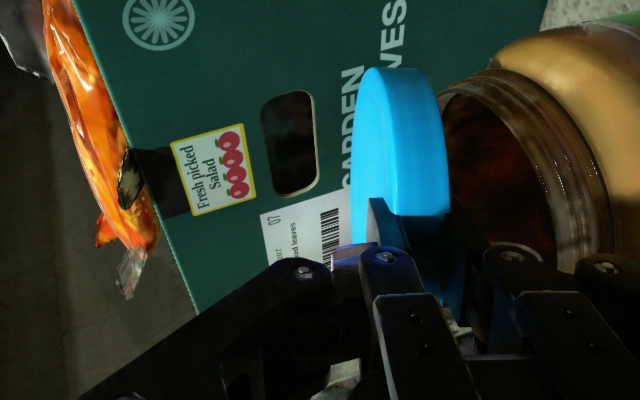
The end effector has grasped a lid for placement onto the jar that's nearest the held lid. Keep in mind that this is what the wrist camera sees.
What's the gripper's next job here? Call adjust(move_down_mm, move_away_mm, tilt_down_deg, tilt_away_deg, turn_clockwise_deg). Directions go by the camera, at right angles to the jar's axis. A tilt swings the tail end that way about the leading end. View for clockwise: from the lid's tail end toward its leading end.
adjust(8.0, -7.2, 17, -7, 0)
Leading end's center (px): (411, 204)
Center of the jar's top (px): (475, 207)
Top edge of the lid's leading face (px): (406, 73)
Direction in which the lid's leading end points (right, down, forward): [1.00, -0.02, 0.07]
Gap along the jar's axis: 18.9 mm
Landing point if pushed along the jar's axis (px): (458, 189)
